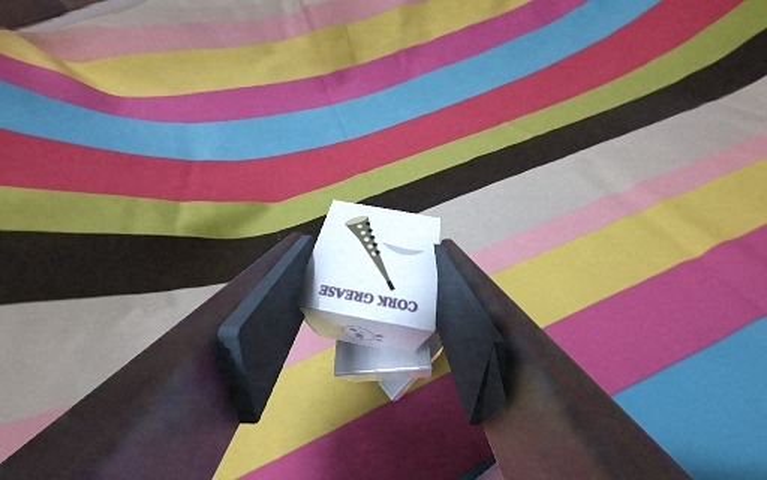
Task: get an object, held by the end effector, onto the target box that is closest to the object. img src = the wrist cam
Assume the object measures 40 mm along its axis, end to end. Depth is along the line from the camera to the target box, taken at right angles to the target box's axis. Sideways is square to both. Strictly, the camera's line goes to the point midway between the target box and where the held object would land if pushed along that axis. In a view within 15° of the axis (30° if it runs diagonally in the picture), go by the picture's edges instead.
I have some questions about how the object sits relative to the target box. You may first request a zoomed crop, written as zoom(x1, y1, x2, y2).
zoom(280, 220, 500, 440)
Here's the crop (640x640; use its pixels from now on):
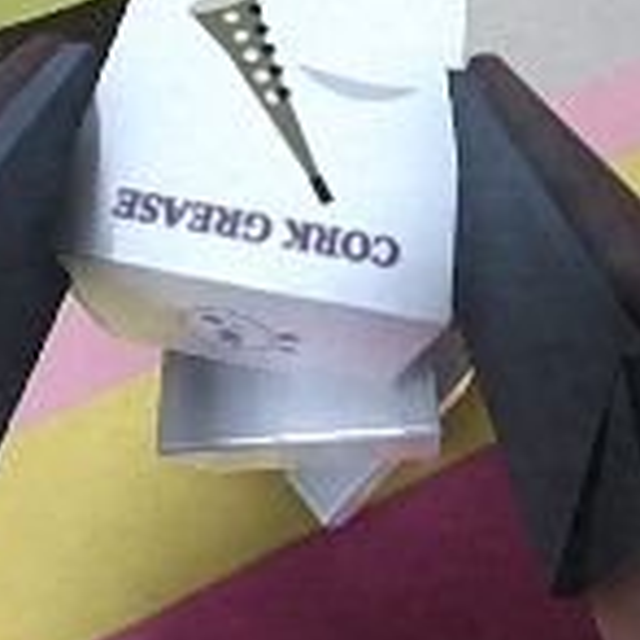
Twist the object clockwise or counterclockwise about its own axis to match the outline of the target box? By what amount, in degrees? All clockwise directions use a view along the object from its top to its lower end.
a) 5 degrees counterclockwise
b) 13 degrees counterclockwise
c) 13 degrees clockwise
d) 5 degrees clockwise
b
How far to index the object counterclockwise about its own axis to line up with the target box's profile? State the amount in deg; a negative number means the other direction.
13
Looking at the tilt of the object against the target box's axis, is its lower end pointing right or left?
Left
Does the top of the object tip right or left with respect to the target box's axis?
Right
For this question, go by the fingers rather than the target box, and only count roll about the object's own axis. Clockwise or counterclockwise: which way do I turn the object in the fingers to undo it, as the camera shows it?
counterclockwise
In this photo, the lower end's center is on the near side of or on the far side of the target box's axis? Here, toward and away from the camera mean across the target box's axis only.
Far side
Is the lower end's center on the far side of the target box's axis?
Yes
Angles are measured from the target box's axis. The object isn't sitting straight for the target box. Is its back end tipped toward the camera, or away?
Toward
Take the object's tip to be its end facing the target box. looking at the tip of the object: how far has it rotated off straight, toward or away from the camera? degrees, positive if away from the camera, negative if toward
+5°
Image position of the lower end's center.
(270, 230)
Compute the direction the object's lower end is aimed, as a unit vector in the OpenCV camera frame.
[-0.06, 0.57, 0.82]
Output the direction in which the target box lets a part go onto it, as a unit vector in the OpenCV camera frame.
[0.13, 0.57, 0.81]
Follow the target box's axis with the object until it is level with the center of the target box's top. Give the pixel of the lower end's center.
(275, 240)
